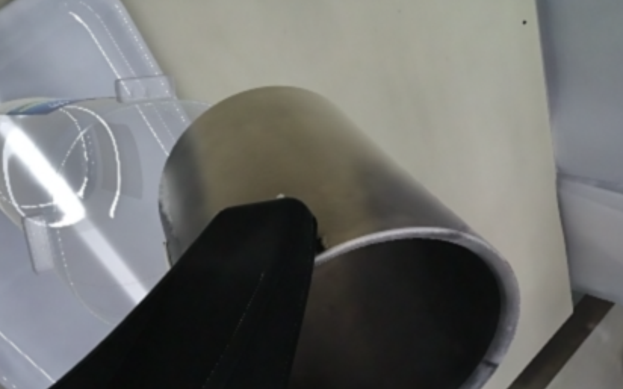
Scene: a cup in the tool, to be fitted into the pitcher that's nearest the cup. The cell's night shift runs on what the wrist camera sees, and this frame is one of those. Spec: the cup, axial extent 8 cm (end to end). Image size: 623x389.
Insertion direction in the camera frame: [-0.54, -0.32, 0.78]
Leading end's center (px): [265, 194]
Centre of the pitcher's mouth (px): [174, 221]
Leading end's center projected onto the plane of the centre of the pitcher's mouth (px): [238, 186]
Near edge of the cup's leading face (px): [171, 147]
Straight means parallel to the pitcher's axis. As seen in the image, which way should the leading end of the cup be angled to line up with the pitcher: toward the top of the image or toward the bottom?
bottom
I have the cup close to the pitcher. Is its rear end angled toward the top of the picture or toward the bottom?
Bottom
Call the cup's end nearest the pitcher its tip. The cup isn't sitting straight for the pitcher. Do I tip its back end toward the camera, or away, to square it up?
Away
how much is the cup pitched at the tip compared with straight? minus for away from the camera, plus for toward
-11°
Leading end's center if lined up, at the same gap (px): [197, 232]
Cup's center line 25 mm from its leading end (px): [288, 234]
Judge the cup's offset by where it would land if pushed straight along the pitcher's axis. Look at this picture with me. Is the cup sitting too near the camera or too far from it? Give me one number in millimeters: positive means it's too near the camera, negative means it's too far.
-19 mm
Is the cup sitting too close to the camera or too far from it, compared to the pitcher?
Too far
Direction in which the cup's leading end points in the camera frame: [-0.23, -0.61, 0.76]
